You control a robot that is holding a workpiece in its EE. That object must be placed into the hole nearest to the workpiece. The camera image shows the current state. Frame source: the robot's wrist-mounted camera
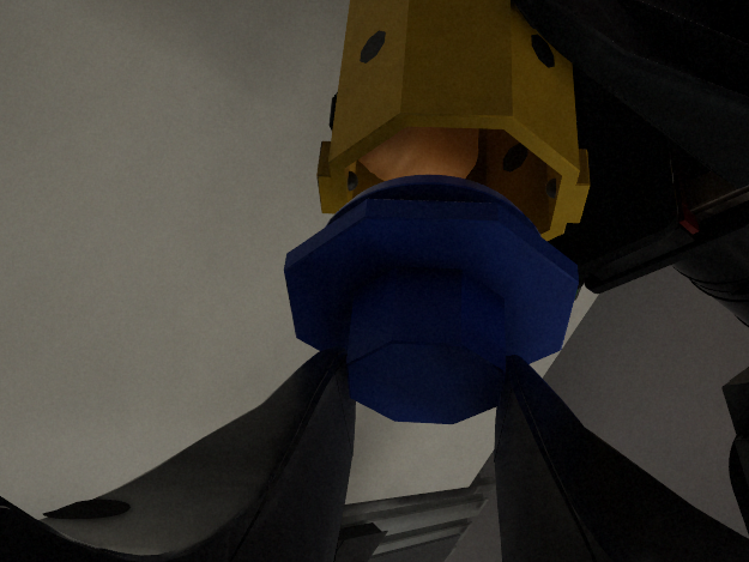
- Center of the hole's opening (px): [450, 200]
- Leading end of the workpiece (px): [431, 243]
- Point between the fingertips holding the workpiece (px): [425, 333]
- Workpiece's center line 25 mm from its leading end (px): [425, 364]
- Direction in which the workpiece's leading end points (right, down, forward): [0.08, -0.79, 0.60]
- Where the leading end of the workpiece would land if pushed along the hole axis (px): [434, 173]
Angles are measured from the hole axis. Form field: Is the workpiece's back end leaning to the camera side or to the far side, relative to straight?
The back end leans 4° to the camera side.
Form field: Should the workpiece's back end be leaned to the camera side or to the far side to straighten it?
The back end should be leaned 4° to the far side.
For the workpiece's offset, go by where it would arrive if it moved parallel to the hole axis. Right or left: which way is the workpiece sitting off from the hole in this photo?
left
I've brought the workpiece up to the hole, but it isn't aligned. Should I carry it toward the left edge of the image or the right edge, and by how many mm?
The right edge, 3.1 mm
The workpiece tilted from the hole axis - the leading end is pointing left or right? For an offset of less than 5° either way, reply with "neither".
neither
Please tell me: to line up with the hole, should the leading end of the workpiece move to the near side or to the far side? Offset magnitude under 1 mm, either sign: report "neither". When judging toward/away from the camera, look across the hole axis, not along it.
Far side
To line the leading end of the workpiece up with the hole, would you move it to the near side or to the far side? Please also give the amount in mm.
Far side, 7.6 mm
